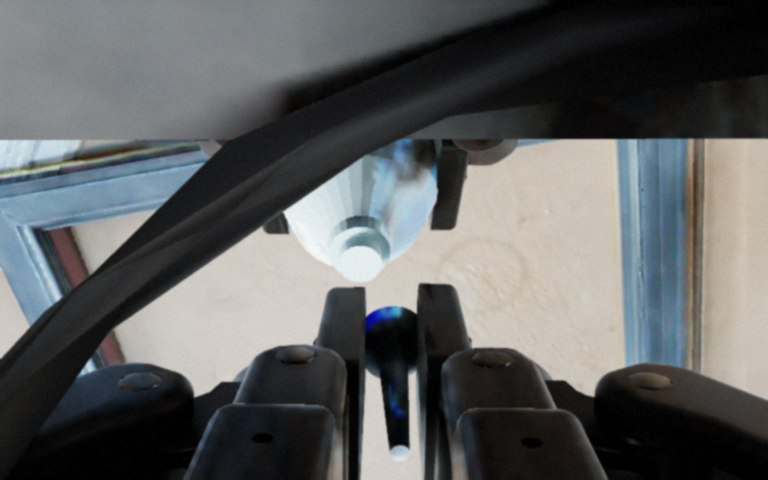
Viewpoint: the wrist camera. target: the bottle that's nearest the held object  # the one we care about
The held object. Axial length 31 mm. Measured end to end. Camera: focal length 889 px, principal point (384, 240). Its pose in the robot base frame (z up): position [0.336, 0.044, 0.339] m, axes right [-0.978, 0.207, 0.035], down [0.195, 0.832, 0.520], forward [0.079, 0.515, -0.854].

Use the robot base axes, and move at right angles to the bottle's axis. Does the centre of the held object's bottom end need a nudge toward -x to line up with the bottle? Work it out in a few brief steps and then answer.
Move to the right ≈ -5.4 mm, along [-0.98, 0.18, 0.00]
Move away from the viewer ≈ 1.8 mm, along [0.18, 0.98, 0.00]
x: -5.4 × -0.98 + 1.8 × 0.18 = 5.6 mm
=> no

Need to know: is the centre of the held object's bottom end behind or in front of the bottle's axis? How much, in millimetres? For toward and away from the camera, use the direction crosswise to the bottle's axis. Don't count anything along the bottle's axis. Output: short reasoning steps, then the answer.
Leading end at (391, 337), bottle at (360, 264)
Gap along the axis ≈ 27.2 mm
Pushed straight on, it lands at (386, 255)
Its miss has a component of 7.4 px toward the viewer
Scale that way ≈ 4.1 px/mm
Offset = 7.4 / 4.1 = 1.8 mm
=> in front, 1.8 mm

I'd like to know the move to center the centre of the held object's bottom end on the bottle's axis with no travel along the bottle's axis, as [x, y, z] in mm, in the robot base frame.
[5.6, 0.8, 0.0]

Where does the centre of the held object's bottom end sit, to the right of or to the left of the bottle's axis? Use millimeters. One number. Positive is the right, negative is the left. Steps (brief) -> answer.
Leading end at (391, 337), bottle at (360, 264)
Gap along the axis ≈ 27.2 mm
Pushed straight on, it lands at (386, 255)
Its miss has a component of 26.2 px to the right
Scale that way ≈ 4.87 px/mm
Offset = 26.2 / 4.87 = 5.4 mm
=> +5.4

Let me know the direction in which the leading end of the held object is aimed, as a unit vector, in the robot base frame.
[0.02, 0.06, -1.00]

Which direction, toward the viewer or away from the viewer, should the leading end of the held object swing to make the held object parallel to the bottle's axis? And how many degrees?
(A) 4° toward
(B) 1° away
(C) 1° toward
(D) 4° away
A

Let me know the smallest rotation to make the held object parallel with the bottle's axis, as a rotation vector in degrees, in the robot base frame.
[-3, 1, 0]
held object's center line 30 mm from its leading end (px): (400, 450)
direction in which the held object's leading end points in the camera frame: [-0.04, -0.47, 0.88]
